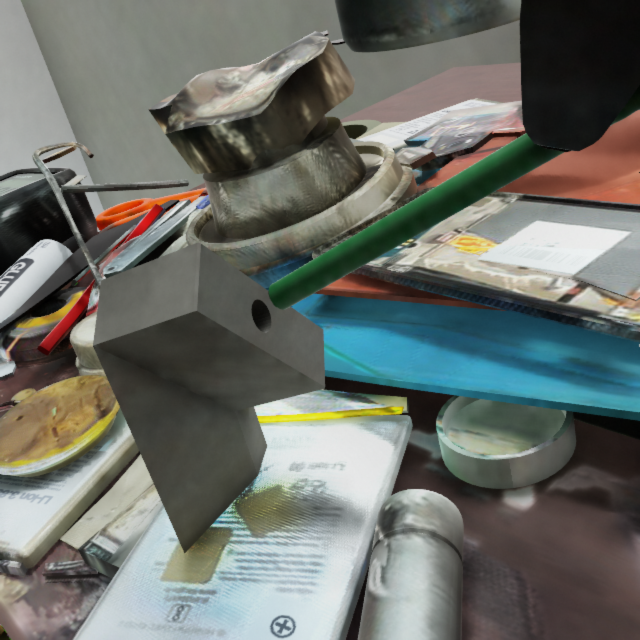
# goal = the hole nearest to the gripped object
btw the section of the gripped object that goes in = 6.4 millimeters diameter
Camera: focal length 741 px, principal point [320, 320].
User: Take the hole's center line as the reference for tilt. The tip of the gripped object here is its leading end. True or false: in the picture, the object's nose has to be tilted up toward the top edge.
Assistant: True

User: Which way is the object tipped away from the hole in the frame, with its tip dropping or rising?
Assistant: dropping

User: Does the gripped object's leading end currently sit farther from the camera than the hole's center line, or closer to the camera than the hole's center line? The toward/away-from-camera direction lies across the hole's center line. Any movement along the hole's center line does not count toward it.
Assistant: Closer

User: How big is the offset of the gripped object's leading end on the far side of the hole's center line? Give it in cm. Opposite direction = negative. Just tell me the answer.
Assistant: -0.69

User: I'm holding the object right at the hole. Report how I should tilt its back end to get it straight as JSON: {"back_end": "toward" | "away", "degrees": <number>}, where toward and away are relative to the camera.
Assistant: {"back_end": "away", "degrees": 3}

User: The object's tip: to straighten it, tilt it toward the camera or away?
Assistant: Toward, by 3°.

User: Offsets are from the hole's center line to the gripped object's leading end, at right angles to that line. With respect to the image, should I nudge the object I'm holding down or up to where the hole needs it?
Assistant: down

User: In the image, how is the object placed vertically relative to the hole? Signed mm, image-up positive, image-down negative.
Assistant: +2.9 mm
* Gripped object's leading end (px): [276, 297]
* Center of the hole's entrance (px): [261, 315]
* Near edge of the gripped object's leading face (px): [269, 300]
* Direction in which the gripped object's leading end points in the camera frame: [-0.76, 0.41, 0.50]
